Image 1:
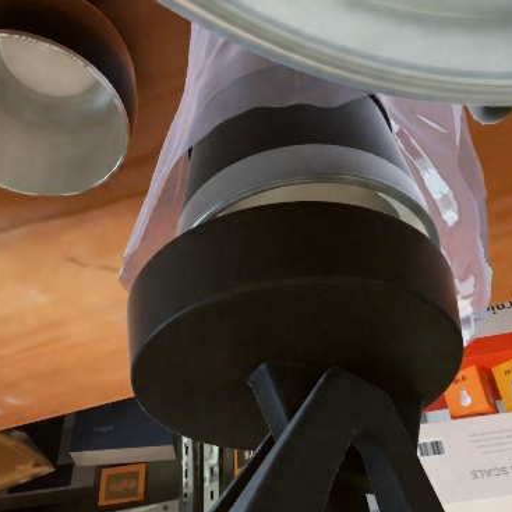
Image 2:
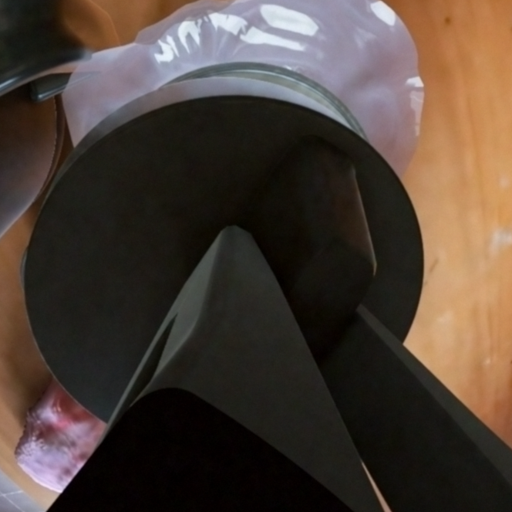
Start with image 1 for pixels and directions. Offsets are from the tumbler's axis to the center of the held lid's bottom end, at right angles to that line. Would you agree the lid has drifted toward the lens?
Yes
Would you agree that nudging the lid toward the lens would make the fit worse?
Yes
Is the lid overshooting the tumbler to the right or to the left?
left
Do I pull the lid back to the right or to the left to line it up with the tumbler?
right
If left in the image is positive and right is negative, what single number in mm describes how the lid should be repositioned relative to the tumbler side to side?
-5 mm
